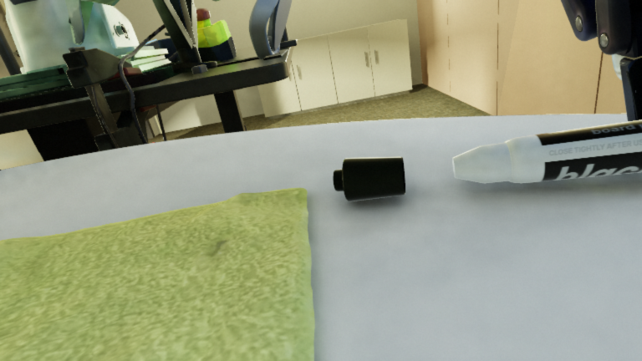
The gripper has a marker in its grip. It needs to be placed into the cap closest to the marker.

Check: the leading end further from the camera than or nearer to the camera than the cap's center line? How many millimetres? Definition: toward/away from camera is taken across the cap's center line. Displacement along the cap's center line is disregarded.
Unclear from this view: somewhere between 13 mm nearer and 17 mm further. A closer look or another angle would help.

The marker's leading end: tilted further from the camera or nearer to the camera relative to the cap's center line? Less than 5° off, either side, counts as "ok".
ok

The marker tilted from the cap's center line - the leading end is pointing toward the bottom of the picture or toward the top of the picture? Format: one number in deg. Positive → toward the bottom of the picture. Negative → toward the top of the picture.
2

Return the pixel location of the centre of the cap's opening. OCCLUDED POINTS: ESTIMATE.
(403, 175)

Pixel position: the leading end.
(453, 167)

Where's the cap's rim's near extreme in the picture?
(402, 176)

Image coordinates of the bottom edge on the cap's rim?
(404, 194)

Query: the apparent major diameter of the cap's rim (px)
37 px

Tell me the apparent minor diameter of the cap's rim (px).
2 px

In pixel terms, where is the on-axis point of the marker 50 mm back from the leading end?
(606, 150)

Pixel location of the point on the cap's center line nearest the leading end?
(454, 172)

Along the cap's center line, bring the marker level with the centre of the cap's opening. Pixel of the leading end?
(403, 171)
